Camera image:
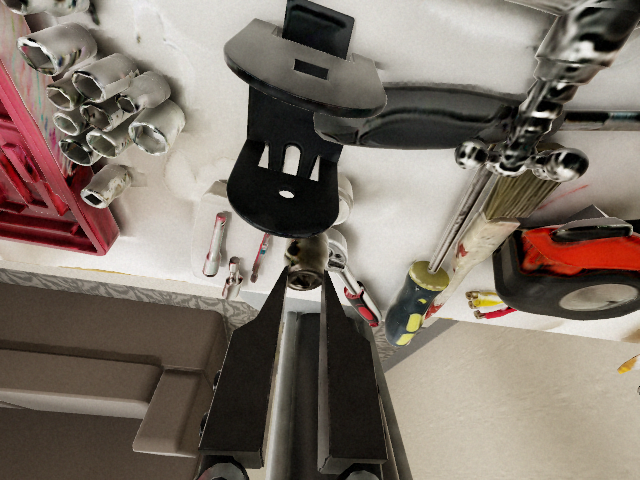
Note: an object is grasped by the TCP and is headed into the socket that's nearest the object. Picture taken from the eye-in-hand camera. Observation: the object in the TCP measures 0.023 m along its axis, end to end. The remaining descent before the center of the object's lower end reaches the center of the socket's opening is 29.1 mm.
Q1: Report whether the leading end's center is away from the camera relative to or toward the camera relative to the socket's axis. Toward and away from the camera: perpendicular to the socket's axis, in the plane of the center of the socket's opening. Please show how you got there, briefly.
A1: Leading end at (307, 241), socket at (329, 210)
Gap along the axis ≈ 29.1 mm
Pushed straight in, it lands at (310, 201)
Its miss has a component of 8.3 px toward the camera
Scale that way ≈ 1.4 px/mm
Offset = 8.3 / 1.4 = 5.9 mm
So: toward
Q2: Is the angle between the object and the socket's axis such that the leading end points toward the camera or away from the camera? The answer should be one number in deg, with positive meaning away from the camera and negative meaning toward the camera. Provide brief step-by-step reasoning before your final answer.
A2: If it were straight, the object would be seen about 49° from end-on
It's seen about 48° from end-on
Its back end leans 49 - 48 = 1° toward the camera, so its leading end points away from the camera
So: 1
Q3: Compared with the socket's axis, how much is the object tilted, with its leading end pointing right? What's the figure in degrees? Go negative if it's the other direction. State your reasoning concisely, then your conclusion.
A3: Leading end at (307, 241)
20 mm back along its center line: (304, 277)
If it were straight, that would be at (303, 277)
The difference has a component of 0.6 px right
At about 2.43 px/mm, that's 0.6 / 2.43 = 0.2 mm
Its back end leans asin(0.2 / 20) = 1° that way, so its leading end points left
So: -1
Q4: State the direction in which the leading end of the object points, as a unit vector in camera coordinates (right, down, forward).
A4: [0.02, -0.74, 0.67]
